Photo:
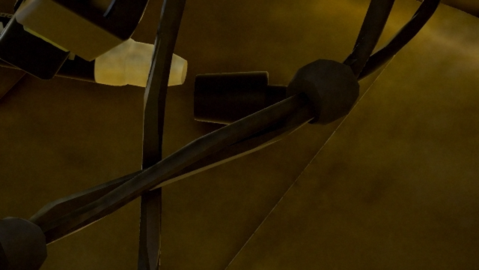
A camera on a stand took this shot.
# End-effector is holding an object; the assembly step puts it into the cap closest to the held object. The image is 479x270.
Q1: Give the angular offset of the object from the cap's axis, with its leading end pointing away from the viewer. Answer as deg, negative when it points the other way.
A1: -6

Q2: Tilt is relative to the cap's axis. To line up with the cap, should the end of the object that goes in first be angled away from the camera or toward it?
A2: away

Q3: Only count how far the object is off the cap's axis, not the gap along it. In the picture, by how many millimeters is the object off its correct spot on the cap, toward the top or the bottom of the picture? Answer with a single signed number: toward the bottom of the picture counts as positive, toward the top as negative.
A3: -8.1 mm

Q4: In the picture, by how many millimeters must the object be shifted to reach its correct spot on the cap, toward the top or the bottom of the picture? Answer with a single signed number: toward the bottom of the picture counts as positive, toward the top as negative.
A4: +8.1 mm

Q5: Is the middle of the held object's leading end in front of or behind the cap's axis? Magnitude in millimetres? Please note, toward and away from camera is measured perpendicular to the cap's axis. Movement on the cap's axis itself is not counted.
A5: Unclear from this view: probably between 7.0 mm in front and 12.0 mm behind. I'd look again from closer, or from another side.

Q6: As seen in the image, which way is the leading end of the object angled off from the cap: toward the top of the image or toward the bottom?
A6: bottom

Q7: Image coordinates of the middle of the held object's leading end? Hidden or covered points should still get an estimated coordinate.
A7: (184, 72)

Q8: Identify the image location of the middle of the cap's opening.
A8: (196, 97)

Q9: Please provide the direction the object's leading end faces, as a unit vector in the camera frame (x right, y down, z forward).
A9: [0.97, 0.18, -0.15]

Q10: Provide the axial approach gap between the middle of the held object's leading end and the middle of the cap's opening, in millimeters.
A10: 4.3 mm

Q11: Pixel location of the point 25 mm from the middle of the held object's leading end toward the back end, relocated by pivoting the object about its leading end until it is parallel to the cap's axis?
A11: (109, 69)

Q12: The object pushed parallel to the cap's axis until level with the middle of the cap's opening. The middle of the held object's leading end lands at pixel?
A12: (197, 72)

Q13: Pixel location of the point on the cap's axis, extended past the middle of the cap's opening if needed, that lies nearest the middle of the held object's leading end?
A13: (183, 96)

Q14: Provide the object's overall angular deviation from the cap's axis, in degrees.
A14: 10°
